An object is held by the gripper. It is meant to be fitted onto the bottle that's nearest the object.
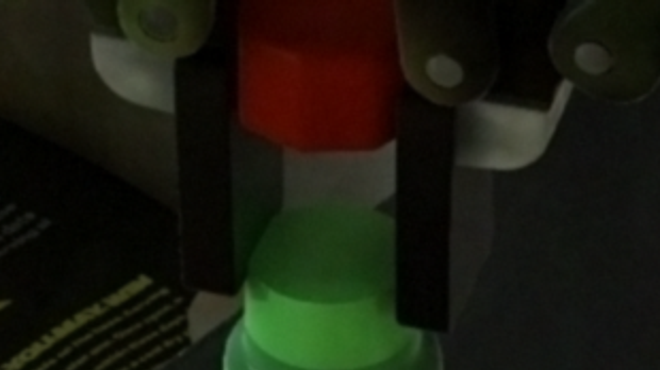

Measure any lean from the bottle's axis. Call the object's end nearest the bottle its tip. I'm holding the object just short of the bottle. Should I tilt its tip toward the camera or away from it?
Away from the camera.
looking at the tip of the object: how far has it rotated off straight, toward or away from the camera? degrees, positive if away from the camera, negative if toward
-5°
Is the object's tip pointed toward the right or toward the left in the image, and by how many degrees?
Toward the left, 2°
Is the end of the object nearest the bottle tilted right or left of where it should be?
left
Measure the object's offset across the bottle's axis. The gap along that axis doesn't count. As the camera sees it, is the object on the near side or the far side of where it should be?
the near side
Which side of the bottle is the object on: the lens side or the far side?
the lens side
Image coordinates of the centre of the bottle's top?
(330,252)
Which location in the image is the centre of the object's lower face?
(329,104)
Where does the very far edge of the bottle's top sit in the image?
(329,200)
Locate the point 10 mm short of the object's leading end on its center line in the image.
(330,35)
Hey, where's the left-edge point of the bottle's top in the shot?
(244,253)
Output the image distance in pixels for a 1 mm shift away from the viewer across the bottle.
4.7
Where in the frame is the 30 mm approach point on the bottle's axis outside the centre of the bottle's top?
(326,62)
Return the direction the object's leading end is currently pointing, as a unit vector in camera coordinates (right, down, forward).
[0.00, 0.83, 0.55]
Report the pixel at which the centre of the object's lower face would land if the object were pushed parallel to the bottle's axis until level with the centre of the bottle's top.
(332,265)
